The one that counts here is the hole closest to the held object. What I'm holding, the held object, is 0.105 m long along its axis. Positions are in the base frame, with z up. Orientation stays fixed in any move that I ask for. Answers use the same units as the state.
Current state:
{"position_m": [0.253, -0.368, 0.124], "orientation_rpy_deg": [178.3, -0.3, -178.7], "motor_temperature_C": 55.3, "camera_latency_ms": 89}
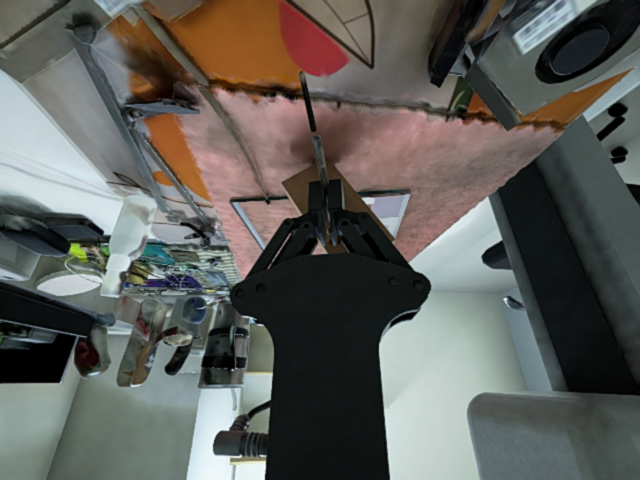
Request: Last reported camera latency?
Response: 89 ms
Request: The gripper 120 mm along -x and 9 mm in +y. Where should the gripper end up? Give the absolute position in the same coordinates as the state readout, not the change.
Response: [0.133, -0.359, 0.124]
